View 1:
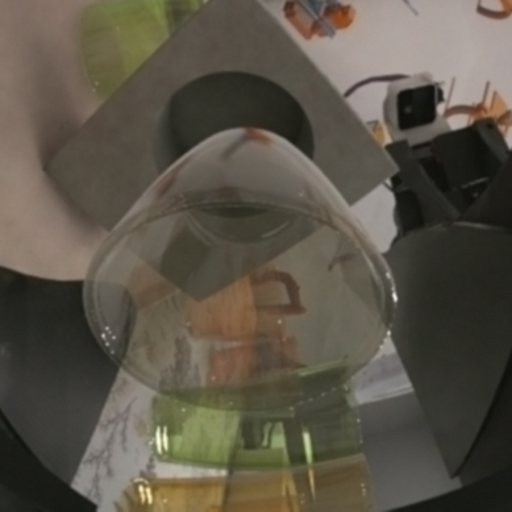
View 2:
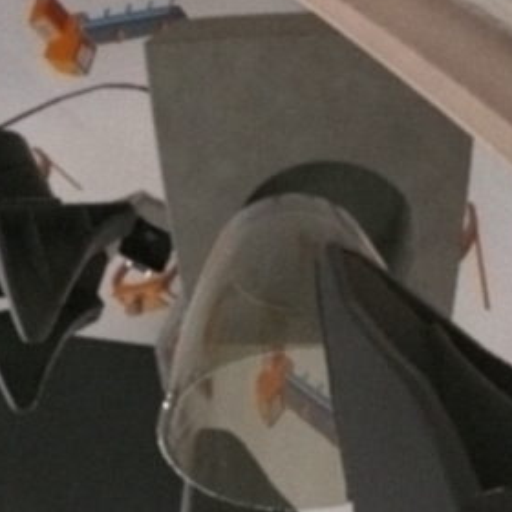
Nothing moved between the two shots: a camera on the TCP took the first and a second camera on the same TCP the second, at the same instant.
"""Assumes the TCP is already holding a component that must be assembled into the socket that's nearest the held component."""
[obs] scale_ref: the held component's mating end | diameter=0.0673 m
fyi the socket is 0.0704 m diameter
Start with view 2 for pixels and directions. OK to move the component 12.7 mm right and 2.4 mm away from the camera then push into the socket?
No. Swing the component's tail end 4° left and 3° toward the camera, pivoting on its leading end. Then make that move, and guide it straight in.
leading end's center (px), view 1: [245, 190]
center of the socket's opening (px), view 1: [232, 151]
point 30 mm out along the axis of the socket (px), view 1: [228, 187]
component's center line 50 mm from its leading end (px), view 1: [242, 263]
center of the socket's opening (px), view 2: [326, 246]
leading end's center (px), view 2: [291, 258]
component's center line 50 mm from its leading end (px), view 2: [298, 362]
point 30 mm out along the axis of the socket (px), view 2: [327, 293]
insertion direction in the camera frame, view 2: [-0.02, -0.48, 0.87]
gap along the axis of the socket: 13.1 mm
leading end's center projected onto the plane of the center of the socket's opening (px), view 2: [293, 239]
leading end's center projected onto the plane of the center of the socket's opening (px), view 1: [246, 174]
